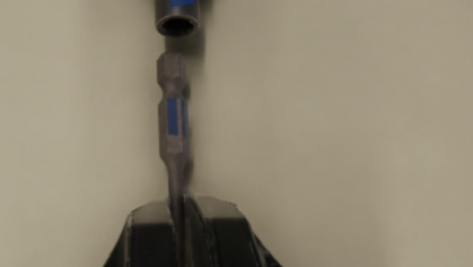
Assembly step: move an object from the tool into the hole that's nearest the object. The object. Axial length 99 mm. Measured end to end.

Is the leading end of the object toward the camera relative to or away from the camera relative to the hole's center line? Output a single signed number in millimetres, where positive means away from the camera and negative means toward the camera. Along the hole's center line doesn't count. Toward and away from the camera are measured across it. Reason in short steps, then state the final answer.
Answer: Leading end at x=170, y=56, hole at x=177, y=27
Gap along the axis ≈ 3.0 mm
Pushed straight in, it lands at x=170, y=45
Its miss has a component of 18.2 px away from the camera
Scale that way ≈ 2.15 px/mm
Offset = 18.2 / 2.15 = 8.5 mm
So: +8.5
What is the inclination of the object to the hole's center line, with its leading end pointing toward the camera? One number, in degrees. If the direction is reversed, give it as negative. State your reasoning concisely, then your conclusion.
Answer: If it were straight, the object would be seen about 63° from end-on
It's seen about 61° from end-on
Its tail end leans 63 - 61 = 2° toward the camera, so its leading end points away from the camera
So: -2
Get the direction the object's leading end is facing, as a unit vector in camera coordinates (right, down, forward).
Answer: [-0.04, -0.97, 0.25]
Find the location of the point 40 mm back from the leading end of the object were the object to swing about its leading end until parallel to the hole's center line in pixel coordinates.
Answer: x=176, y=219
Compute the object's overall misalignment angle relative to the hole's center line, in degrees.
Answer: 2°
